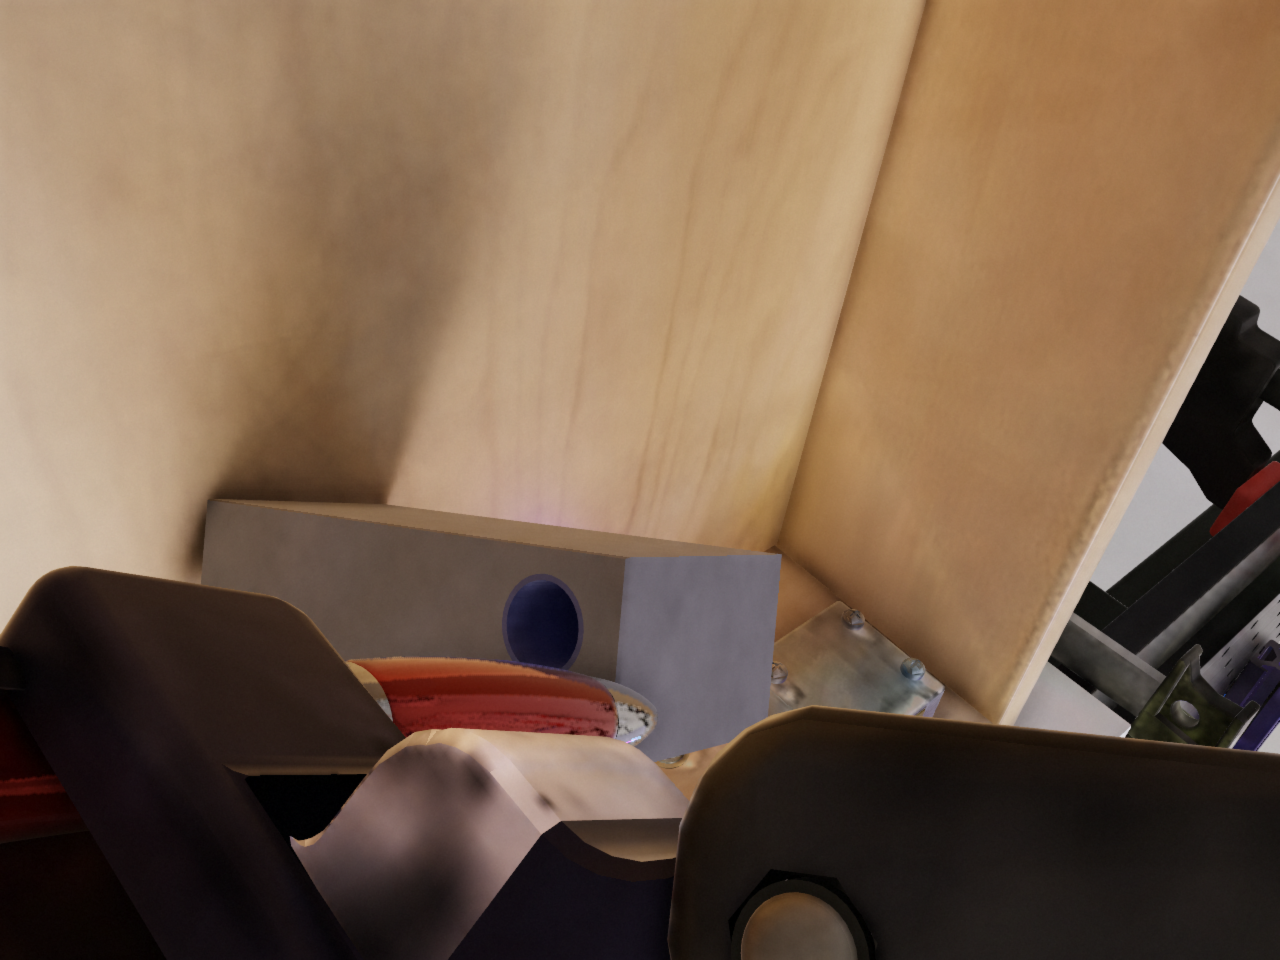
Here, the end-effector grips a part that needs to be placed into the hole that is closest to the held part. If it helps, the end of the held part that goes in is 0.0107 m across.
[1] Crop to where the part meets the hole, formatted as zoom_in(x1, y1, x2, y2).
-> zoom_in(450, 390, 1020, 960)
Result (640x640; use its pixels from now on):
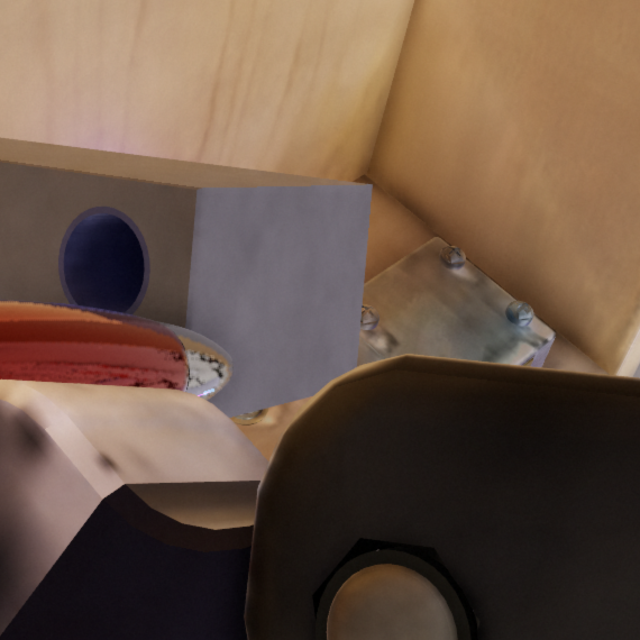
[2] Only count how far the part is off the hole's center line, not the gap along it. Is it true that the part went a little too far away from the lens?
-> No
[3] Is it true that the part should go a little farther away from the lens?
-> Yes
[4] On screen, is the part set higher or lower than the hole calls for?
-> lower
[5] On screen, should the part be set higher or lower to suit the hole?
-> higher
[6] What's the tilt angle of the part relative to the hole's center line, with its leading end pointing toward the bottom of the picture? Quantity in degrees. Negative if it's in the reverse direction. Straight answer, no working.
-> 4.3
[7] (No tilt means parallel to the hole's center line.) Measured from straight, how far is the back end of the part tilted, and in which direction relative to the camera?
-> 7.2°, toward the camera
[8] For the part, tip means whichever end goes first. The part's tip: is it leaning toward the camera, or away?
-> away
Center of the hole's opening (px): [103, 265]
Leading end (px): [219, 367]
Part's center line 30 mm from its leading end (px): [55, 377]
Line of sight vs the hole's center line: 40.4°
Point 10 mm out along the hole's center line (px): [44, 271]
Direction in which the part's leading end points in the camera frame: [0.49, 0.14, 0.86]
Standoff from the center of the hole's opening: 2 mm
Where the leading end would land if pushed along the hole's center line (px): [229, 365]
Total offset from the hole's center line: 21 mm
